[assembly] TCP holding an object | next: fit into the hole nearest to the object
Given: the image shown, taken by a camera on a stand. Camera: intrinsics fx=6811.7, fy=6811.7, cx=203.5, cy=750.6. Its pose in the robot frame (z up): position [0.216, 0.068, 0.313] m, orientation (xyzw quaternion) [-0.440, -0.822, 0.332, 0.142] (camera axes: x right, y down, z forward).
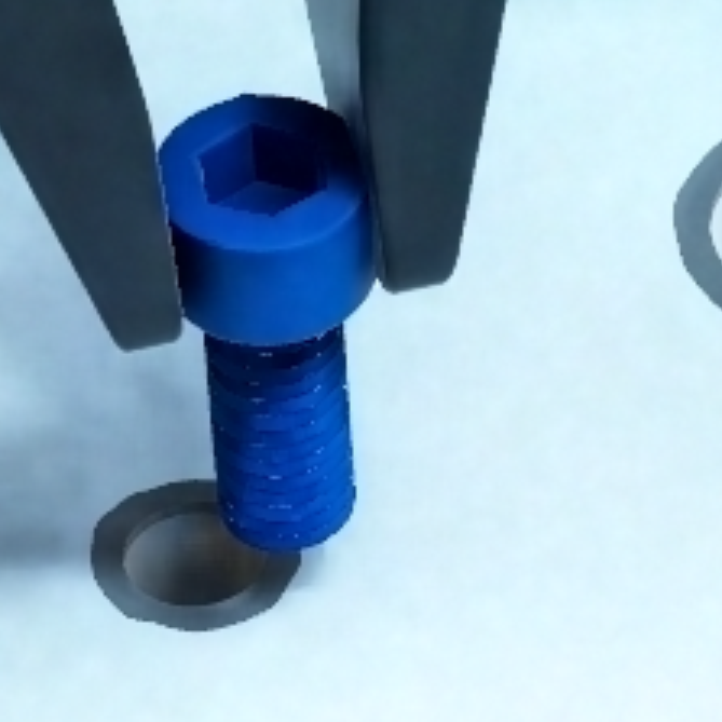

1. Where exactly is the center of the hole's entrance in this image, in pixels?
(195, 553)
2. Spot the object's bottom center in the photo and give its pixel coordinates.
(287, 506)
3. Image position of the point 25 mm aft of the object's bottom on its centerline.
(265, 216)
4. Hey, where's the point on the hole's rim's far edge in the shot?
(191, 501)
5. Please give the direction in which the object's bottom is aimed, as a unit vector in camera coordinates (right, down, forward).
[0.06, 0.64, 0.77]
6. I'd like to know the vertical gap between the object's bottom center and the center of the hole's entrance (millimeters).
5.3 mm
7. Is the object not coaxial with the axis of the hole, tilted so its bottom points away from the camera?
yes
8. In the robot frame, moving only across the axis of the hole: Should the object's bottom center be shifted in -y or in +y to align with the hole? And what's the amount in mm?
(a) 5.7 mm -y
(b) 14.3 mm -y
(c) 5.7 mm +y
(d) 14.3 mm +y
a
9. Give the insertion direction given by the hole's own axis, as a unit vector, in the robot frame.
[0.00, 0.00, -1.00]
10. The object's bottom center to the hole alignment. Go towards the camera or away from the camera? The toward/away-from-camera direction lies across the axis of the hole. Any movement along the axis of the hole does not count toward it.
away
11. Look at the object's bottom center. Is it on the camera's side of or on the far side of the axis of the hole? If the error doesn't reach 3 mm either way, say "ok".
ok
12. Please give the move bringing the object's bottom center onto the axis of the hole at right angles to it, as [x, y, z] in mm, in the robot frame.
[2.1, -5.7, 0.0]
